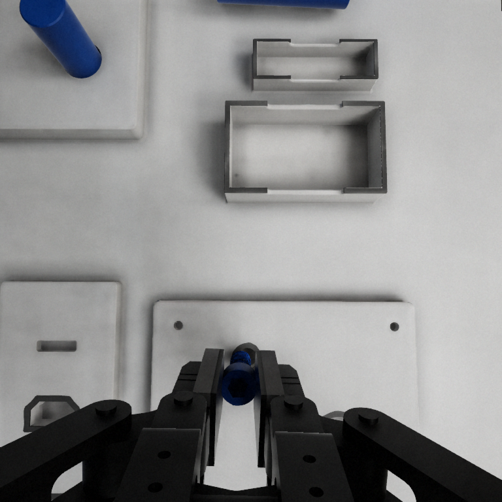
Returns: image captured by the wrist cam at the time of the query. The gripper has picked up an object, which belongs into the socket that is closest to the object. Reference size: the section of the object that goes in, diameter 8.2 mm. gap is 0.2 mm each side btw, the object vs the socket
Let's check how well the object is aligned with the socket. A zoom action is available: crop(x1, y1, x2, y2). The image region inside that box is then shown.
crop(190, 310, 290, 410)
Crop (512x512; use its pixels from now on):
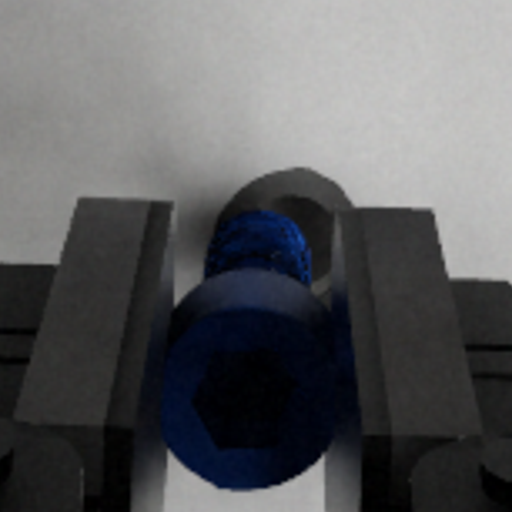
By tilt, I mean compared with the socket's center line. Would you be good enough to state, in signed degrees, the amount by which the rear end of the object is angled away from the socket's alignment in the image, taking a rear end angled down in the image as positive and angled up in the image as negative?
+11°
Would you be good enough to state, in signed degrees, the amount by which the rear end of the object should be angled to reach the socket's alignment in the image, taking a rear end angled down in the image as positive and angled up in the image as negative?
-11°
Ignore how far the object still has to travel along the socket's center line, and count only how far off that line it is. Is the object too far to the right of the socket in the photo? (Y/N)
N
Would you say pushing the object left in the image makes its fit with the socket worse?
Yes
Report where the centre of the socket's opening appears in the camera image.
[290, 250]
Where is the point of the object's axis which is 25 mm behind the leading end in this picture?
[248, 383]
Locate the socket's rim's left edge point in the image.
[235, 250]
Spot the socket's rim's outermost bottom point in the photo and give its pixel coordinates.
[290, 306]
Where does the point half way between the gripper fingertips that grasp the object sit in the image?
[248, 377]
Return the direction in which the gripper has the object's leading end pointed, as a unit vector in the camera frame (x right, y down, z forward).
[0.00, -0.09, 1.00]
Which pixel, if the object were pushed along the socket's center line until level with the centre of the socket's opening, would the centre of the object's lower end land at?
[259, 252]
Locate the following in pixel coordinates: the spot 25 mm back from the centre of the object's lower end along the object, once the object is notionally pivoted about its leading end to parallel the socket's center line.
[247, 314]
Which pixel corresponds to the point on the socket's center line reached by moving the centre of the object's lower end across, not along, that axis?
[289, 256]
